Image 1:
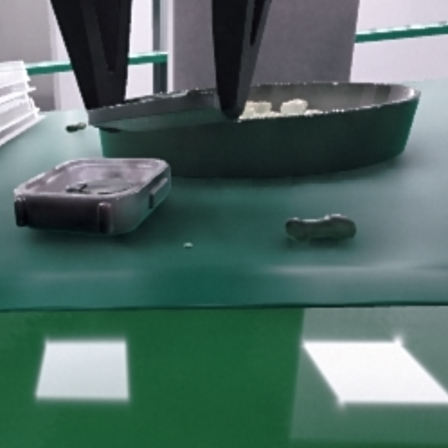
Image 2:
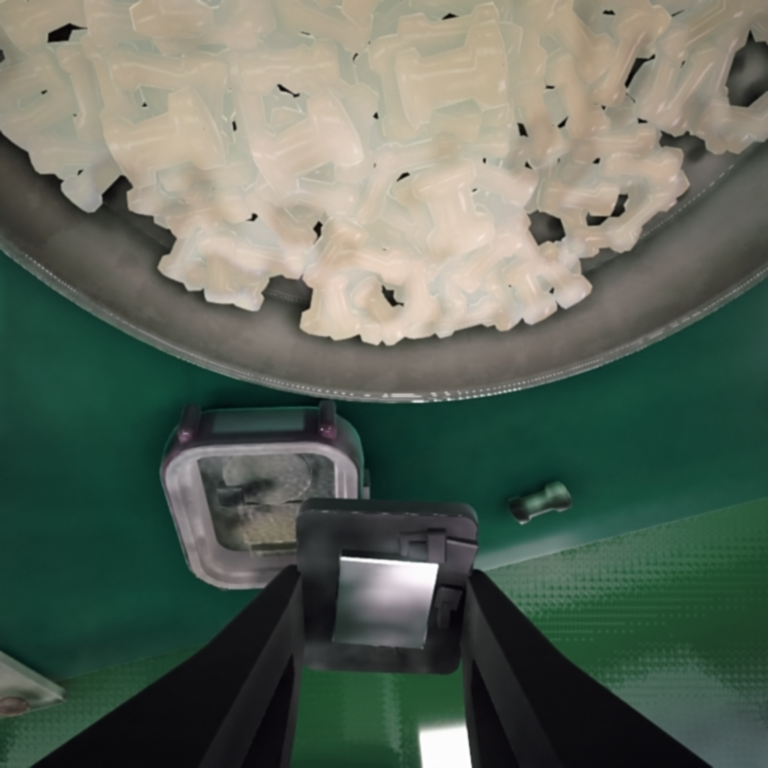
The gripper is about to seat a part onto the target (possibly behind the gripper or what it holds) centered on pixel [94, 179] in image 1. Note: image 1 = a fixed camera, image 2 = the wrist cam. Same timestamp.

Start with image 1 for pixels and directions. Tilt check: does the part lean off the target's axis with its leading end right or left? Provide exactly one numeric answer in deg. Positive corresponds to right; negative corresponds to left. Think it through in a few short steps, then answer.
Leading end at [167, 122]
10 mm back along its center line: [165, 81]
If it were straight, that would be at [167, 80]
The difference has a component of 0.9 px left
At about 4.18 px/mm, that's 0.9 / 4.18 = 0.2 mm
Its tail end leans asin(0.2 / 10) = 1° that way, so its leading end points right
Answer: 1
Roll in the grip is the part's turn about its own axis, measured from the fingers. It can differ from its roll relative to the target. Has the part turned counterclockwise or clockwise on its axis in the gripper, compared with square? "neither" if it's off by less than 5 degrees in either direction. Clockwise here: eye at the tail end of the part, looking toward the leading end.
neither
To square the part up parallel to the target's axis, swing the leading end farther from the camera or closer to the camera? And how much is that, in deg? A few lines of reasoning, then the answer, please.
If it were straight, the part would be seen about 82° from end-on
It's seen about 95° from end-on
Its tail end leans 95 - 82 = 13° farther from the camera, so its leading end points closer to the camera
Answer: Farther, 13 degrees
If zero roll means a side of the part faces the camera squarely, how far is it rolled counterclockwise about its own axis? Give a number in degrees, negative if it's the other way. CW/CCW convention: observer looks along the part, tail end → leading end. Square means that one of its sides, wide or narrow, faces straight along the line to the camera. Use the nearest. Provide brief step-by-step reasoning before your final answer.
Across its leading end, its midline runs from [113, 128] to [228, 114]
Square to the camera, that would run from [110, 127] to [228, 115]
So it's rolled about 16° clockwise
Answer: -16
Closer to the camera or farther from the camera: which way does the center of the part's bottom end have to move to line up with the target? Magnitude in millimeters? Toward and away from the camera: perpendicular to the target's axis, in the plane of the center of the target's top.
Farther, 6.5 mm
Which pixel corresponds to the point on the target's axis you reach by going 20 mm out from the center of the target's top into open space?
[91, 107]
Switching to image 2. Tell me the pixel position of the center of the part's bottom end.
[383, 585]
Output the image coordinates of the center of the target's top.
[269, 518]
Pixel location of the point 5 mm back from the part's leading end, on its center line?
[383, 607]
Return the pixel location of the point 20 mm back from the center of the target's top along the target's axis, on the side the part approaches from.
[263, 616]
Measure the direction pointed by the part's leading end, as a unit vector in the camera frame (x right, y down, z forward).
[0.01, -0.48, 0.88]
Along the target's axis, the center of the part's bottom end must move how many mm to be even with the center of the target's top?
15.5 mm
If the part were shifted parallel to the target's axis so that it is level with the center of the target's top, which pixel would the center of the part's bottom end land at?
[377, 513]
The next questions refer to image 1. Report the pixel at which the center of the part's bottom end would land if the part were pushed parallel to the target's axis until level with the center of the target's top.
[167, 181]
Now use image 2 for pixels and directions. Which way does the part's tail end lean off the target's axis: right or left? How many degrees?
Left, 6 degrees
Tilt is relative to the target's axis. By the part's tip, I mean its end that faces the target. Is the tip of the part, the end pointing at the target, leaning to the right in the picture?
Yes
